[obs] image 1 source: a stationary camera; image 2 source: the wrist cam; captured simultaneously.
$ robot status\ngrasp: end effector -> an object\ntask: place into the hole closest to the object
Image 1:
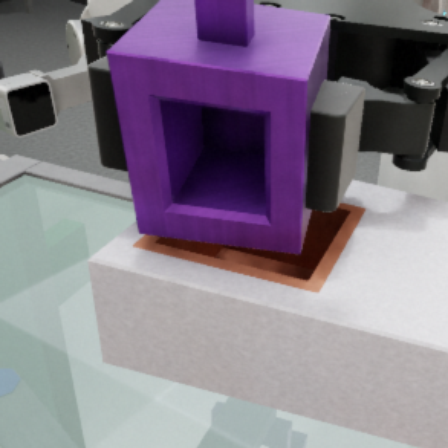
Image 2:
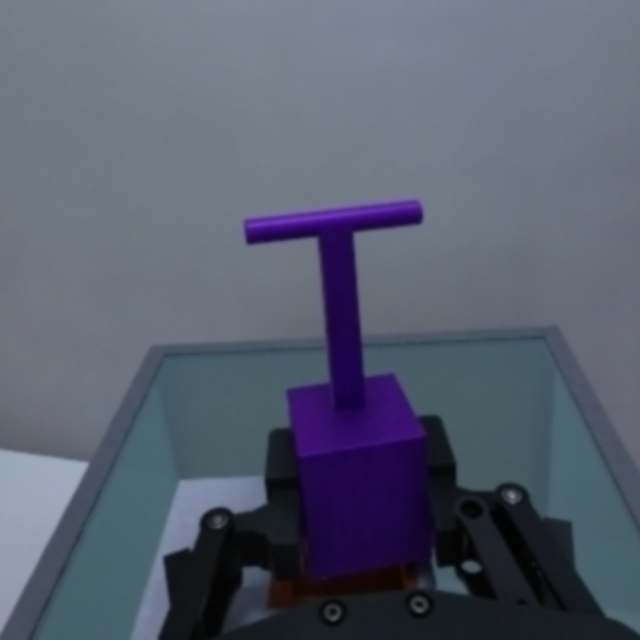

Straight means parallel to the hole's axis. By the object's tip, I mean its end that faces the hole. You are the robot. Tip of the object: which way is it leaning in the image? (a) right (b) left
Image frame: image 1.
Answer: a
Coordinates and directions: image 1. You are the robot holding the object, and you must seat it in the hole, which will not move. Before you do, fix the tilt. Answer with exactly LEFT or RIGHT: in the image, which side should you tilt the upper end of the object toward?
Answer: RIGHT
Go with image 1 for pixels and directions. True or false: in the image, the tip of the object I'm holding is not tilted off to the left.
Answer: True
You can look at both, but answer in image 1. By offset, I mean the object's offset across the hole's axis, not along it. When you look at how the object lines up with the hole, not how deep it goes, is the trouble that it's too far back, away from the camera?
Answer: Yes
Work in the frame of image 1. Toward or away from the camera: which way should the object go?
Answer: Toward the camera
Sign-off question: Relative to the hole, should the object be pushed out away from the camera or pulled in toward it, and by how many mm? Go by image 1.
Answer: In toward the camera, 1 mm
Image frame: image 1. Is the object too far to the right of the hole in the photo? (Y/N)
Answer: N
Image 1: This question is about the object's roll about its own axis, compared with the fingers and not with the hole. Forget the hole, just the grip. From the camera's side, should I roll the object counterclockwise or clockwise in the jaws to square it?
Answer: clockwise
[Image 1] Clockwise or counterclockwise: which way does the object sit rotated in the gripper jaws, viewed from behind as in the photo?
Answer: Counterclockwise
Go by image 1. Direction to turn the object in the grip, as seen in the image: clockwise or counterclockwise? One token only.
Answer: clockwise
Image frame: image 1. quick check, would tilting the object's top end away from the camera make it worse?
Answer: no
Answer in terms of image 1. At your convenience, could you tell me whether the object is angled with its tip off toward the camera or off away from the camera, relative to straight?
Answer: Away
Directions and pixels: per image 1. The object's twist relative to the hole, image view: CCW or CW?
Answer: CCW
